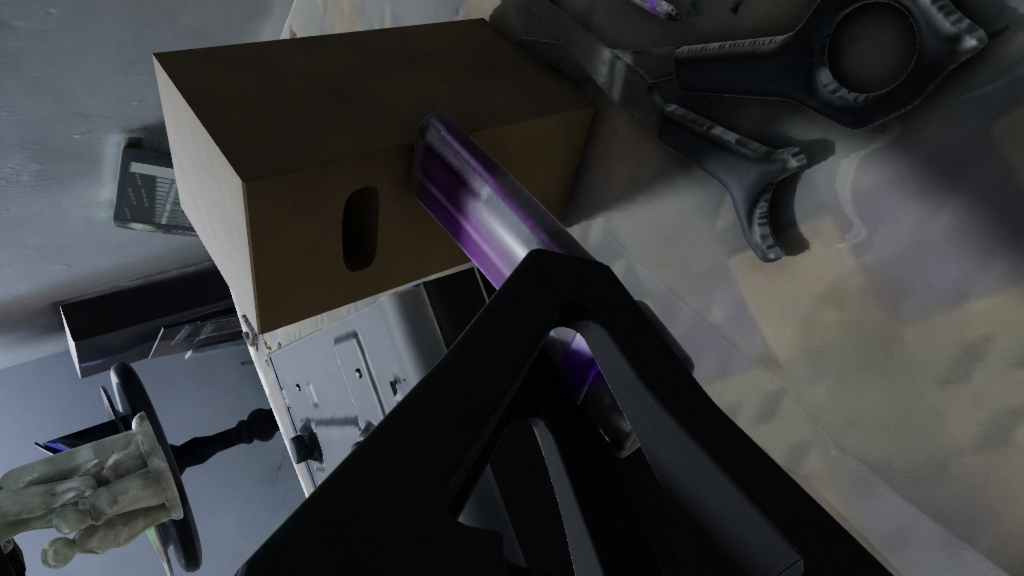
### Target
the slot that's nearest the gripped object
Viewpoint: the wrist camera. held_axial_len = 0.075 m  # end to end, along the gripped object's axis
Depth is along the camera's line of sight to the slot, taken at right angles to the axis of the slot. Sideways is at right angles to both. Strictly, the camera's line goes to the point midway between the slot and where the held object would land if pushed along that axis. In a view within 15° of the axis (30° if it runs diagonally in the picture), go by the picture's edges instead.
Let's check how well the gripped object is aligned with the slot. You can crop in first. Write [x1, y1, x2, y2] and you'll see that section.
[200, 0, 600, 400]
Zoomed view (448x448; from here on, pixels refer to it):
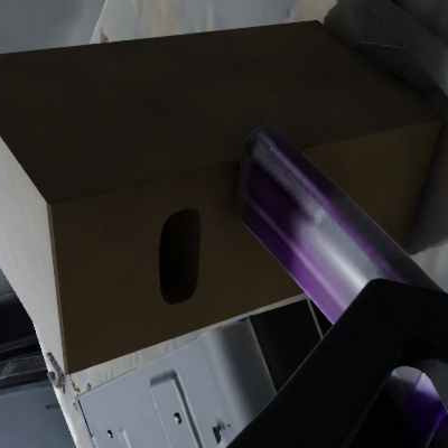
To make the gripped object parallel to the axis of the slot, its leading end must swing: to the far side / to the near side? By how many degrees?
3 degrees to the far side
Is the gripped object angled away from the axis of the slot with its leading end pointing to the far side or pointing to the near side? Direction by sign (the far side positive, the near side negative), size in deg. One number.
-3
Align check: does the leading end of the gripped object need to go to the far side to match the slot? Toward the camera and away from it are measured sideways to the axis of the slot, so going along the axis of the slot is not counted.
Yes
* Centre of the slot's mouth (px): (179, 259)
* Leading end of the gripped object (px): (253, 174)
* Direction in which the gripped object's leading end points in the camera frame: [-0.59, -0.67, 0.45]
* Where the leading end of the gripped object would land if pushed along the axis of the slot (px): (249, 169)
